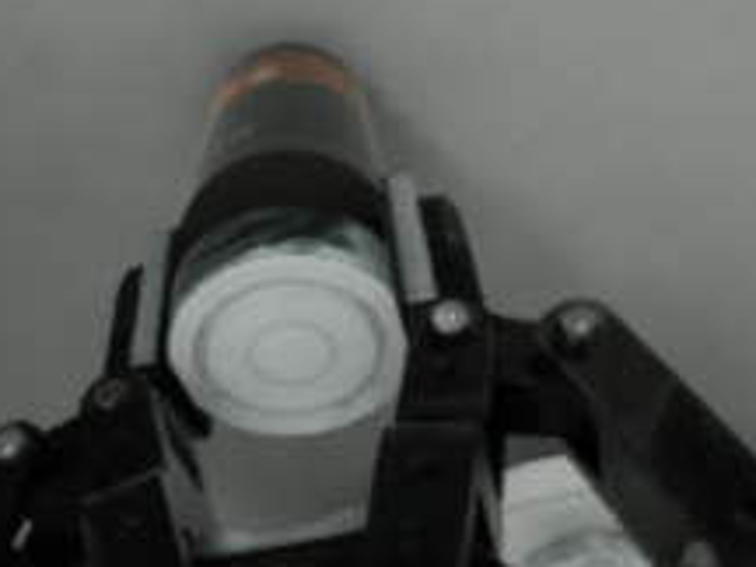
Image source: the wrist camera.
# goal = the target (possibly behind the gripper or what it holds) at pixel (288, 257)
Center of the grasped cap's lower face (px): (289, 302)
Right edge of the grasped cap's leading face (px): (404, 300)
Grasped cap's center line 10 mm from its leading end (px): (291, 343)
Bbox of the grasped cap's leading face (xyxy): [172, 207, 404, 382]
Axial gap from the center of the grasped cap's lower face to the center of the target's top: 8 mm
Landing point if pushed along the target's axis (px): (289, 280)
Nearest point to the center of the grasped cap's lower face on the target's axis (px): (288, 277)

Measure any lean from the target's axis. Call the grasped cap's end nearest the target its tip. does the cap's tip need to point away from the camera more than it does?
yes

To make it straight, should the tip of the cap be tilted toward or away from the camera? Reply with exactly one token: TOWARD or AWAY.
AWAY

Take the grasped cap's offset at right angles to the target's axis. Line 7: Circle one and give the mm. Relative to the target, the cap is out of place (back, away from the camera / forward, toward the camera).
Back, away from the camera, 5 mm

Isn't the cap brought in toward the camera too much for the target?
No
